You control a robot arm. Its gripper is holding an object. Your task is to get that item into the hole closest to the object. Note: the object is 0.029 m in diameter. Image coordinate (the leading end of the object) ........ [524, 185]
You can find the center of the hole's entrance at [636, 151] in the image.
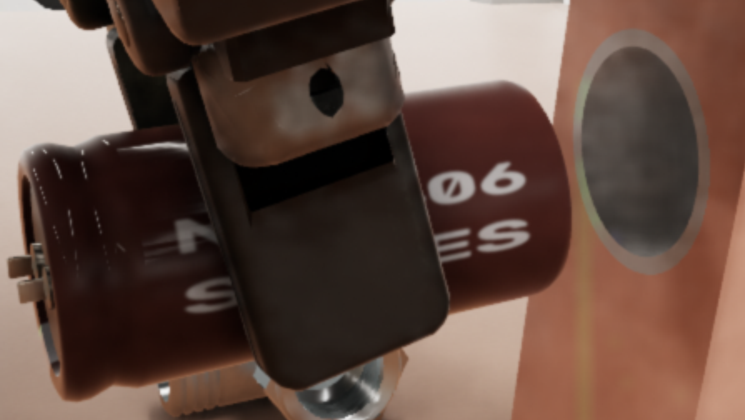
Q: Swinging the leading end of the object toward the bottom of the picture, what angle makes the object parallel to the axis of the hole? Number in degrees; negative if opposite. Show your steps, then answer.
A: Leading end at [524, 185]
50 mm back along its center line: [133, 258]
If it were straight, that would be at [134, 230]
The difference has a component of 28.3 px toward the bottom of the picture
At about 8.81 px/mm, that's 28.3 / 8.81 = 3.2 mm
Its rear end leans asin(3.2 / 50) = 4° that way, so its leading end points toward the top of the picture
=> 4

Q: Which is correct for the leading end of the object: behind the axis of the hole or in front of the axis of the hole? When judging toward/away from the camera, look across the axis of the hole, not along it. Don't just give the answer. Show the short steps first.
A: Leading end at [524, 185], hole at [636, 151]
Gap along the axis ≈ 18.9 mm
Pushed straight in, it lands at [641, 171]
Its miss has a component of 3.3 px toward the viewer
Scale that way ≈ 3.85 px/mm
Offset = 3.3 / 3.85 = 0.9 mm
=> in front

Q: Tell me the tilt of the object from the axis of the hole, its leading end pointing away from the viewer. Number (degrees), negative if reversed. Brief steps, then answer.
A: Leading end at [524, 185]
50 mm back along its center line: [133, 258]
If it were straight, that would be at [134, 230]
The difference has a component of 5.6 px away from the viewer
At about 1.96 px/mm, that's 5.6 / 1.96 = 2.9 mm
Its rear end leans asin(2.9 / 50) = 3° that way, so its leading end points toward the viewer
=> -3

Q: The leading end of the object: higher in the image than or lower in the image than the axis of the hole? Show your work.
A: Leading end at [524, 185], hole at [636, 151]
Gap along the axis ≈ 18.9 mm
Pushed straight in, it lands at [641, 171]
Its miss has a component of 20.4 px toward the bottom of the picture
Scale that way ≈ 7.04 px/mm
Offset = 20.4 / 7.04 = 2.9 mm
=> lower

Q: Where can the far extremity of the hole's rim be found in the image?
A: [582, 158]

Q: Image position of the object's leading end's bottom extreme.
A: [542, 291]

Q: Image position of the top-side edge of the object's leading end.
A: [507, 79]

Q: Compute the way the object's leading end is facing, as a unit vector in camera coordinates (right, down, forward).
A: [0.85, -0.14, 0.51]

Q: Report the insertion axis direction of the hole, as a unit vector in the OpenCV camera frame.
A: [0.83, -0.07, 0.55]
